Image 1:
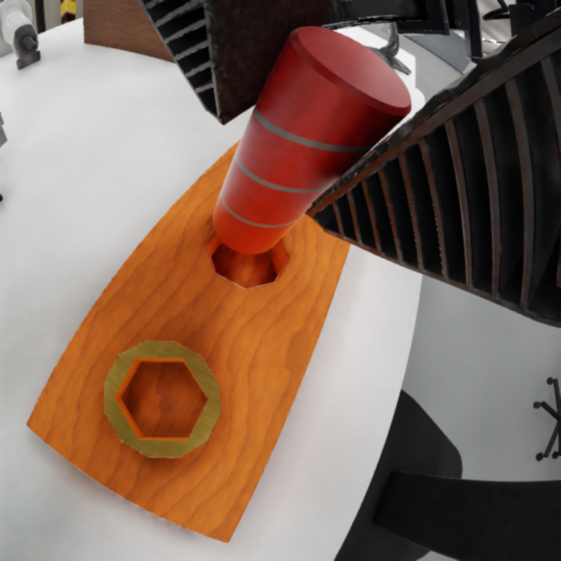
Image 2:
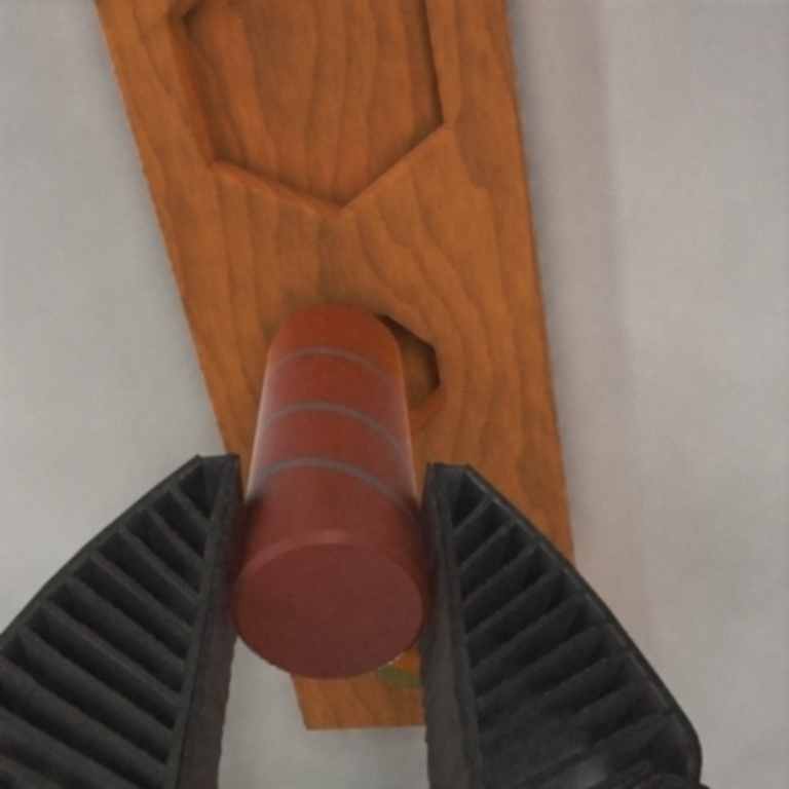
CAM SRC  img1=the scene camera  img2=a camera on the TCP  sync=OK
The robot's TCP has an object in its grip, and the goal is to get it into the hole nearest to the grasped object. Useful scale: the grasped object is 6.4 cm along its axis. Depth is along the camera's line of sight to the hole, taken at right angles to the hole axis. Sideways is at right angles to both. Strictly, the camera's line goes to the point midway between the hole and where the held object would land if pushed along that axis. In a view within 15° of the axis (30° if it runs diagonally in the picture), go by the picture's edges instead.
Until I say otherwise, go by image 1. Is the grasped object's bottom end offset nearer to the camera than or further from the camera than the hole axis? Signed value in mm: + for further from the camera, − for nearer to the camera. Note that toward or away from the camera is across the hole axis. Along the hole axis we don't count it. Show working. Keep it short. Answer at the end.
Image 1: leading end at (247, 222), hole at (249, 250)
Image 2: leading end at (334, 362), hole at (372, 383)
Let g be the gap along the axis, d the offset away from image 1's camera, and s the offset to the right in image 1
s ≈ -3.5 mm
In image 1 it looks 8.8 mm out along the axis: 0.56 g + 0.83 d + 0.03 s = 8.8
In image 2 it looks -1.1 mm out along the axis: 0.44 g - 0.66 d - 0.61 s = -1.1
Solving: g = 4.3 mm, d = 7.8 mm
So: +7.8

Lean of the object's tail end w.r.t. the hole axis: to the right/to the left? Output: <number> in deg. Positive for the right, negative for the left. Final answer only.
+8

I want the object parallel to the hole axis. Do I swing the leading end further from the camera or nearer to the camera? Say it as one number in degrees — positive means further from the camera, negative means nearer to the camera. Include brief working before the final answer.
If it were straight, the object would be seen about 39° from end-on
It's seen about 31° from end-on
Its tail end leans 39 - 31 = 8° nearer to the camera, so its leading end points further from the camera
So: -8
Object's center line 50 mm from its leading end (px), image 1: (319, 113)
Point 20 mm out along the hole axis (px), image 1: (262, 212)
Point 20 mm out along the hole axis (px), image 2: (353, 432)
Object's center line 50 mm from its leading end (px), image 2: (331, 539)
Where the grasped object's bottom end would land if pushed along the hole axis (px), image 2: (339, 353)
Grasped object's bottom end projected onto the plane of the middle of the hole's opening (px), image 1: (245, 229)
